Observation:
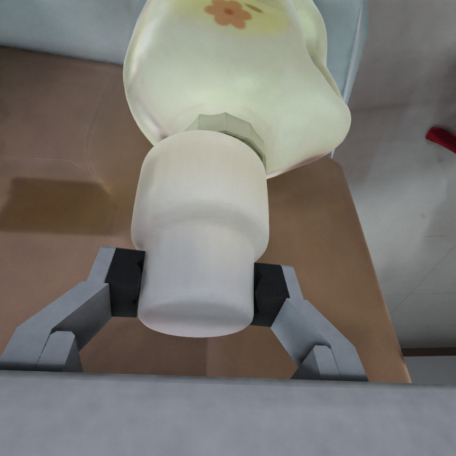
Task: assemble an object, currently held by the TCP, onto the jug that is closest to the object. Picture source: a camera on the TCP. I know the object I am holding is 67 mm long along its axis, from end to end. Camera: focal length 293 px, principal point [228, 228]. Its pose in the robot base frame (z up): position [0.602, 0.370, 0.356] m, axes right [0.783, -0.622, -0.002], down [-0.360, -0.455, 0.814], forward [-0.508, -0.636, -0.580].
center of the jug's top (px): [219, 170]
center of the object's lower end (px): [204, 180]
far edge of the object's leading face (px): [204, 218]
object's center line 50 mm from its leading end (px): [198, 276]
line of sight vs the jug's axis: 44°
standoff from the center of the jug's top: 18.5 mm
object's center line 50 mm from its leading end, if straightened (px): [198, 277]
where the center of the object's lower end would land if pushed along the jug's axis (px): [206, 154]

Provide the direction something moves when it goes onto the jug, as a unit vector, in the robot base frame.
[0.00, 0.00, -1.00]

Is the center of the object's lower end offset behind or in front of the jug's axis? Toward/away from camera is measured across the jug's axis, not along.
in front

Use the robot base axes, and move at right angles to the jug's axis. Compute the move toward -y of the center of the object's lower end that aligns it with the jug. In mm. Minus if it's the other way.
12.8

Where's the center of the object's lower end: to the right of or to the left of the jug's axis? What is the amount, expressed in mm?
left, 7.4 mm

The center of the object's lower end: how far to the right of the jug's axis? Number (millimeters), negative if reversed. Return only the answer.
-7.4

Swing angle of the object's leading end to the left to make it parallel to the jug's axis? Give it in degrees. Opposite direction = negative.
0

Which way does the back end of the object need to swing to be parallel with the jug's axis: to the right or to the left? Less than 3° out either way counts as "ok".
ok

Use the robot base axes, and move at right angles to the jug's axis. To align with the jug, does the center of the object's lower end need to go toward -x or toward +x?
-x

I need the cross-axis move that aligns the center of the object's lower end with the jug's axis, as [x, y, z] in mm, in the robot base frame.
[-1.7, -12.8, 0.0]
